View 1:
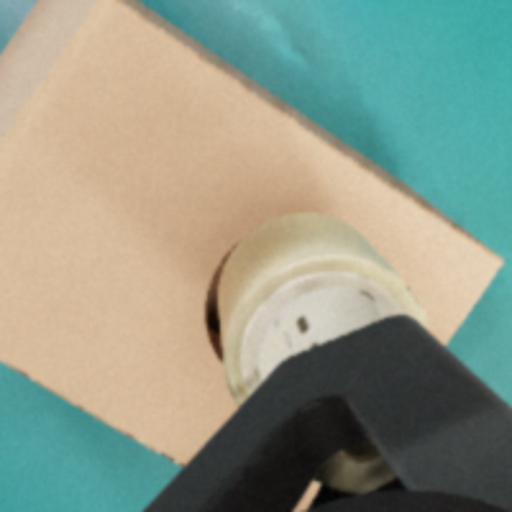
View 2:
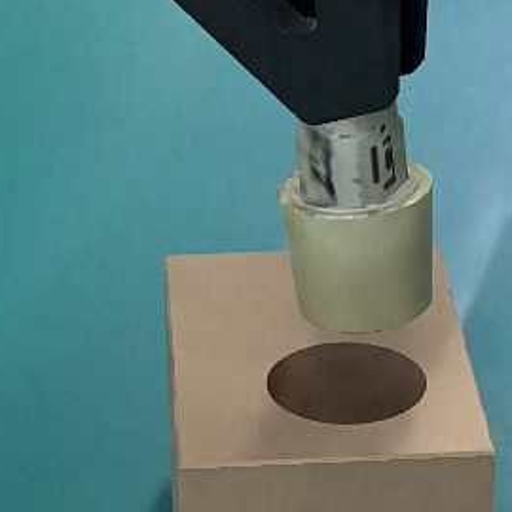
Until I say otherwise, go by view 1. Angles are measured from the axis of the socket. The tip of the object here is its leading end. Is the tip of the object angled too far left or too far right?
Too far right
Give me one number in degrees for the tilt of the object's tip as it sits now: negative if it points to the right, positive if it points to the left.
-6°
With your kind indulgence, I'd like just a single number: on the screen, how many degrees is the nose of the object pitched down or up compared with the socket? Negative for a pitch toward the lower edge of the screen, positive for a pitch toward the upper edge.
+2°
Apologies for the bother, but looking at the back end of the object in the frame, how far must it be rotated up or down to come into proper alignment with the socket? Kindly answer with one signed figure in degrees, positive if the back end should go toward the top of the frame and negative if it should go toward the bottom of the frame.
+2°
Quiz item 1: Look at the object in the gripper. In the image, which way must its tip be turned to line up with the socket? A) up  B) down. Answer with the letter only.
B
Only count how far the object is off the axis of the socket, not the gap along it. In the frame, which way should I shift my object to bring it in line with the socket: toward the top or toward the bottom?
bottom
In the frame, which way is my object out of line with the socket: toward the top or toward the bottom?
top
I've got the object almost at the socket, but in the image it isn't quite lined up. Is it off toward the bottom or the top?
top
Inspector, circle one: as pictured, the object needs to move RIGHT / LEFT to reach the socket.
Right
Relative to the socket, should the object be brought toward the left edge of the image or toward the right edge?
It should be brought toward the right edge.
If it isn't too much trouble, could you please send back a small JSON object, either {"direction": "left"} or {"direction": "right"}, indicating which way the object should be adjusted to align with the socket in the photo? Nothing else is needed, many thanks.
{"direction": "right"}
